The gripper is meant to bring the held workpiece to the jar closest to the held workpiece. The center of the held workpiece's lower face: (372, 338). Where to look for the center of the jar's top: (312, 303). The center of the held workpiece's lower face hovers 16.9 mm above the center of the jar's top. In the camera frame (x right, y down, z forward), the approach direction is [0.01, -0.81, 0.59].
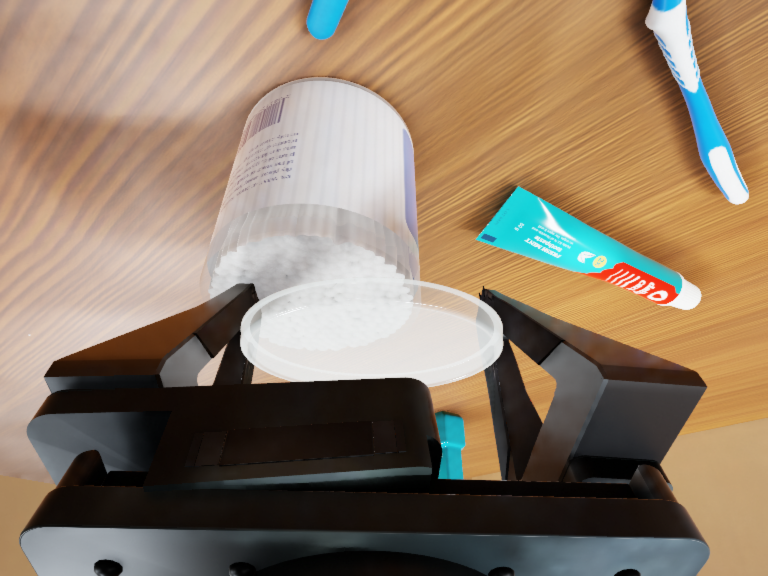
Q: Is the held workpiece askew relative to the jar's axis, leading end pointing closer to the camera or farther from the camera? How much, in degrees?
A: closer, 8°
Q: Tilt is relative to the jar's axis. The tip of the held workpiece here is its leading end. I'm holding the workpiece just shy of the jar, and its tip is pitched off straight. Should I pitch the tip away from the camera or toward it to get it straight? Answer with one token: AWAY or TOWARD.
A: AWAY
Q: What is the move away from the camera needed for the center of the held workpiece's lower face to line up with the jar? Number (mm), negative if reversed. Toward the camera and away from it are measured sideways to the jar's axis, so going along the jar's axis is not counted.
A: +8
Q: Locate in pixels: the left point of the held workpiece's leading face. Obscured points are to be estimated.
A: (242, 333)
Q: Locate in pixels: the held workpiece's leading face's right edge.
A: (496, 342)
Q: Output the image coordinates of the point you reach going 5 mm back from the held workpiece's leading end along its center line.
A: (372, 353)
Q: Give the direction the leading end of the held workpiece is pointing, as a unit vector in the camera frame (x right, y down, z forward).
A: [0.00, -0.89, 0.46]
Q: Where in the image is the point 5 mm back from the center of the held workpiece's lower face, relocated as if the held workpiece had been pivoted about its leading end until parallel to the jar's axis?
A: (372, 352)
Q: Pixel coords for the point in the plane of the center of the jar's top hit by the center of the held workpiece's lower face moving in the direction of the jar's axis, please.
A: (373, 294)
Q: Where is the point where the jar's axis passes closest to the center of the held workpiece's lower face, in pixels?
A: (308, 346)
